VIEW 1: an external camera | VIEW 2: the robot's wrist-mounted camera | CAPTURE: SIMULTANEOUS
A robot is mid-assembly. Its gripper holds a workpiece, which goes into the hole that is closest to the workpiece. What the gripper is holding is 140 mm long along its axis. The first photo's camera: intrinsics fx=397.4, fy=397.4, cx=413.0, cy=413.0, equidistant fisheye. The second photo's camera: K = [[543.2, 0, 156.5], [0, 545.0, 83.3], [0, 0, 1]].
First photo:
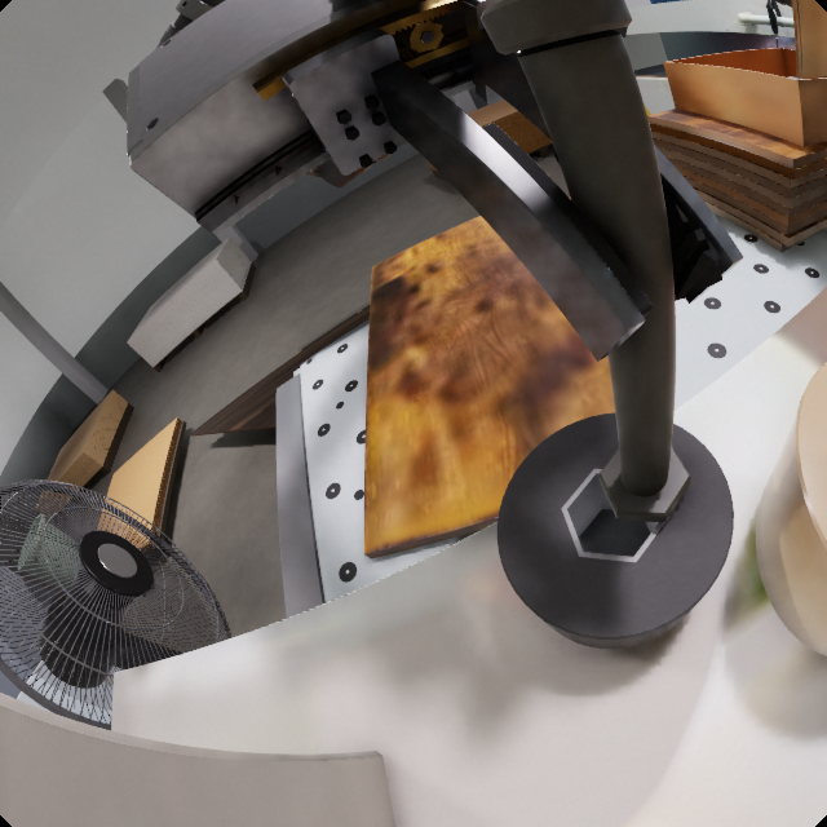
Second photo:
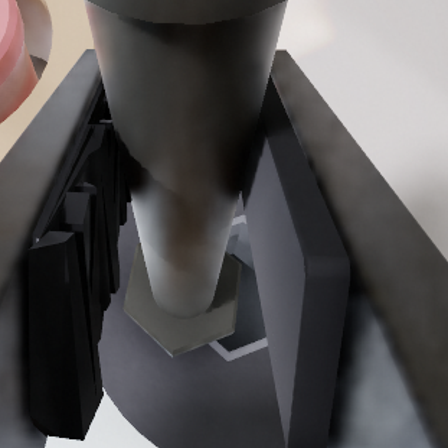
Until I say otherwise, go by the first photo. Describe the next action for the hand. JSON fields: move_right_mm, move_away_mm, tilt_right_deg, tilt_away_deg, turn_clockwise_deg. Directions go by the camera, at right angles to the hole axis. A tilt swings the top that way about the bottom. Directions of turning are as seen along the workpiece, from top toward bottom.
{"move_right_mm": -11.0, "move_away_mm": -10.3, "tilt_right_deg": 1, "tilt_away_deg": -1, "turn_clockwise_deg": 0}
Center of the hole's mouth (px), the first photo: (614, 512)
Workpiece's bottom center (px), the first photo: (644, 484)
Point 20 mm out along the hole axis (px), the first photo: (612, 487)
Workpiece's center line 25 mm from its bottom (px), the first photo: (644, 446)
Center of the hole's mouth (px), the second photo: (236, 283)
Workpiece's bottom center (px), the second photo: (183, 290)
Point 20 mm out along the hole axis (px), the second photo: (243, 264)
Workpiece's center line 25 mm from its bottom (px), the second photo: (184, 268)
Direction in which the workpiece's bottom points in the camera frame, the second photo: [0.03, 0.53, 0.85]
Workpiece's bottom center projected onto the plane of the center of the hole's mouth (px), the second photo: (183, 291)
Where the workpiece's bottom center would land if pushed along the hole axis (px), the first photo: (644, 485)
